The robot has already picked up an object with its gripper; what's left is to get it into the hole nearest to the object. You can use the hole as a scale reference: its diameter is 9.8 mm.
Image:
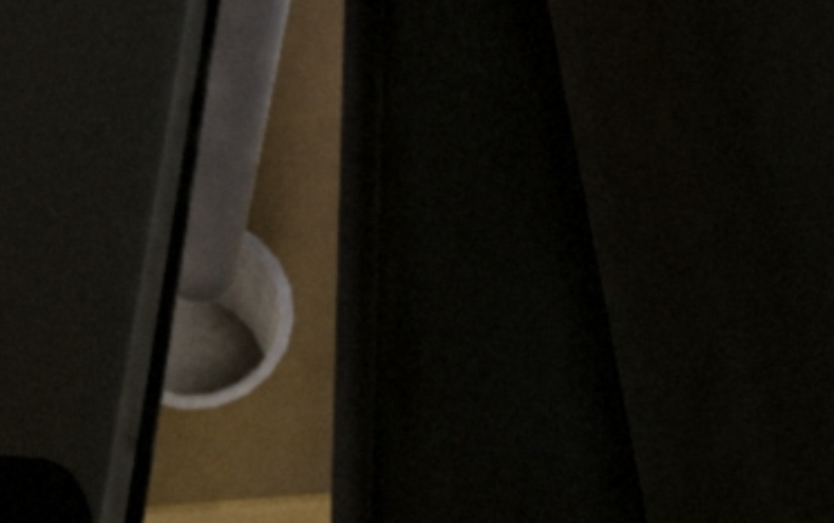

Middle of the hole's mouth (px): x=190, y=309
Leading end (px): x=198, y=265
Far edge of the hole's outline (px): x=199, y=226
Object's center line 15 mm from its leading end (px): x=215, y=154
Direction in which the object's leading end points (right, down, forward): [-0.11, 0.40, 0.91]
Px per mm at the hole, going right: 18.2
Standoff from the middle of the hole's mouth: 1 mm
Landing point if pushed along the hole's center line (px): x=197, y=270
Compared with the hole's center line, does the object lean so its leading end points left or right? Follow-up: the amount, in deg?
1° left
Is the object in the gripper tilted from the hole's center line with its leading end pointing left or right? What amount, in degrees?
1° left
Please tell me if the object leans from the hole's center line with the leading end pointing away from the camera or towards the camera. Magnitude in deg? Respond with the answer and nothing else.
1° towards
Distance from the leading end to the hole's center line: 2 mm
